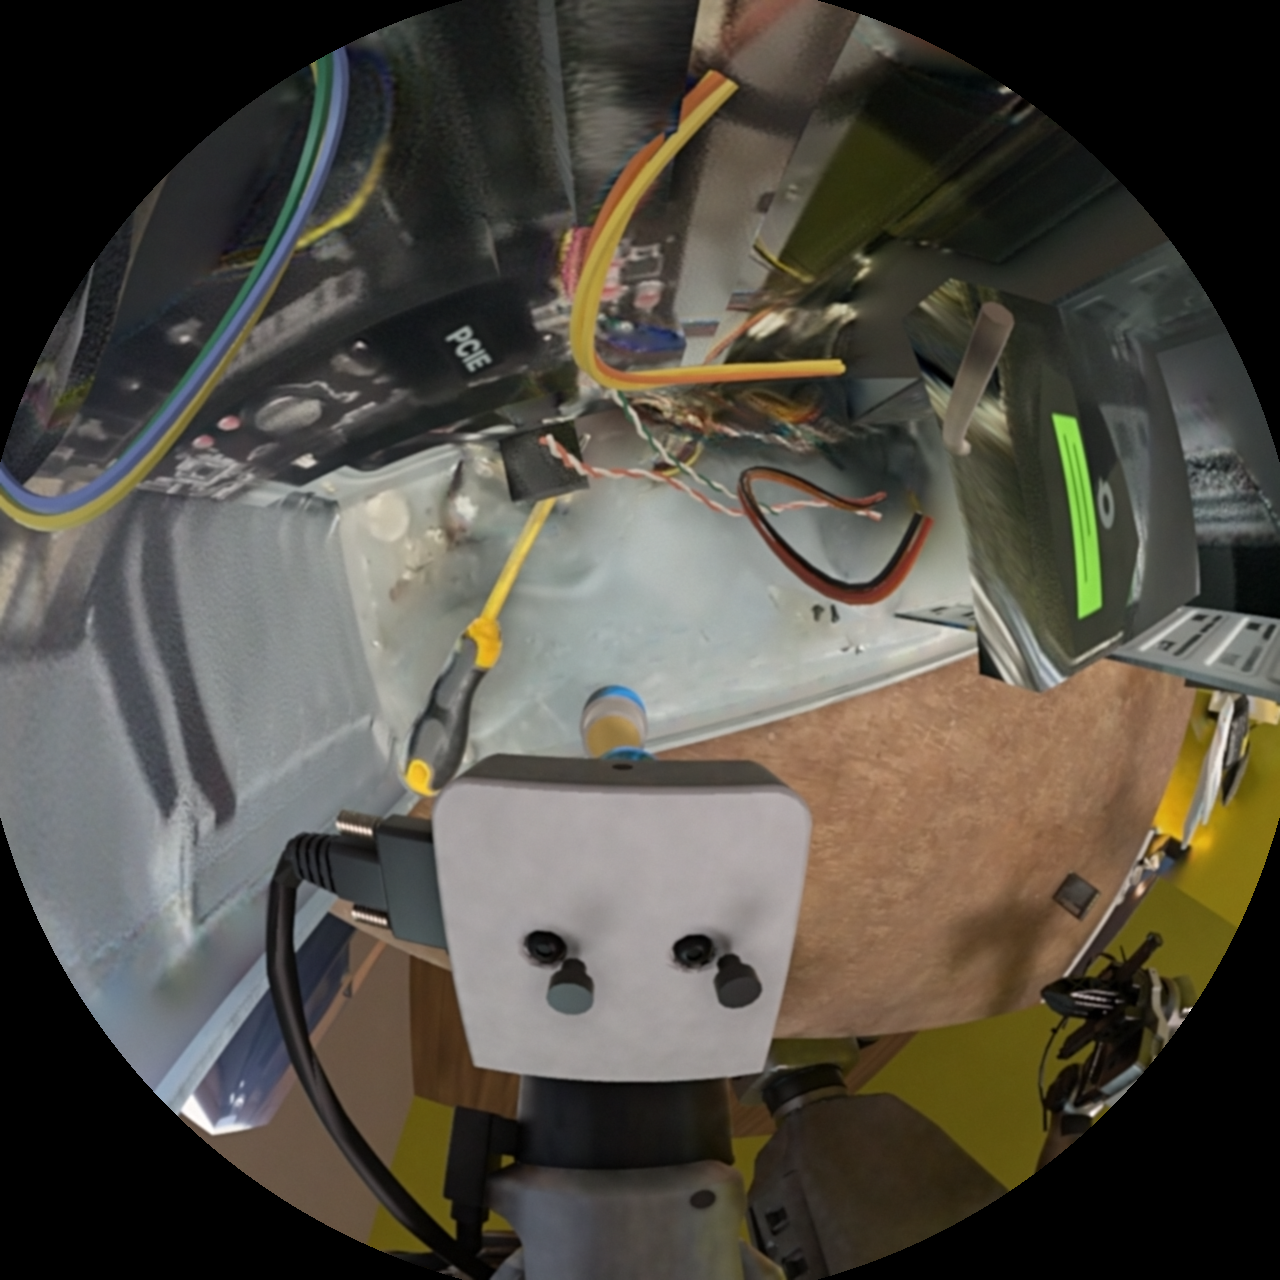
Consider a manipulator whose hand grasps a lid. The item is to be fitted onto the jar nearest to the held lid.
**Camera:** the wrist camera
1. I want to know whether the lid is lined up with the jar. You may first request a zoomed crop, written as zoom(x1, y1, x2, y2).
zoom(520, 660, 750, 890)
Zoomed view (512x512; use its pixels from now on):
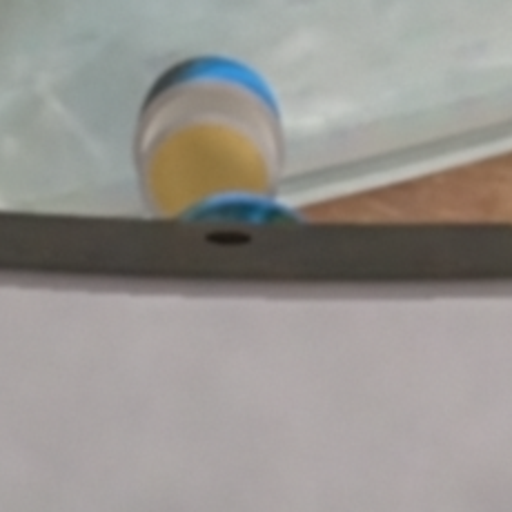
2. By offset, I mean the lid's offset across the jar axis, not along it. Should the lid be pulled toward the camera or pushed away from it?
pulled
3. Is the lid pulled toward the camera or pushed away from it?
pushed
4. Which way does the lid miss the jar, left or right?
right
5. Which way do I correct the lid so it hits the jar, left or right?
left
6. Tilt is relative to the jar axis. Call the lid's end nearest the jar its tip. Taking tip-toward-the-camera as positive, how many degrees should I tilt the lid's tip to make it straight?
16.4 degrees
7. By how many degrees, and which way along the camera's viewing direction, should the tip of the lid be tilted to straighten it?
16.4° toward the camera
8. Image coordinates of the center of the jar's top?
(208, 180)
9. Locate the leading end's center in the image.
(238, 291)
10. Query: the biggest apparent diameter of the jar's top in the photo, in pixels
142 px
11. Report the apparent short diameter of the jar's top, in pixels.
130 px
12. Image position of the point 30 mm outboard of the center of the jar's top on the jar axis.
(206, 243)
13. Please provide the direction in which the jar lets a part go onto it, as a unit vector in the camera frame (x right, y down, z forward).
[-0.05, -0.13, 0.99]
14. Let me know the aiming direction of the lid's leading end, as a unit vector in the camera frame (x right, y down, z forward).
[-0.04, 0.15, 0.99]
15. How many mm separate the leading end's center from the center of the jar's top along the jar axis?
28.9 mm
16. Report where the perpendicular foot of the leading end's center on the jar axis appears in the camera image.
(206, 241)
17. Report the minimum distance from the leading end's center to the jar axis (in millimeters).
10.6 mm
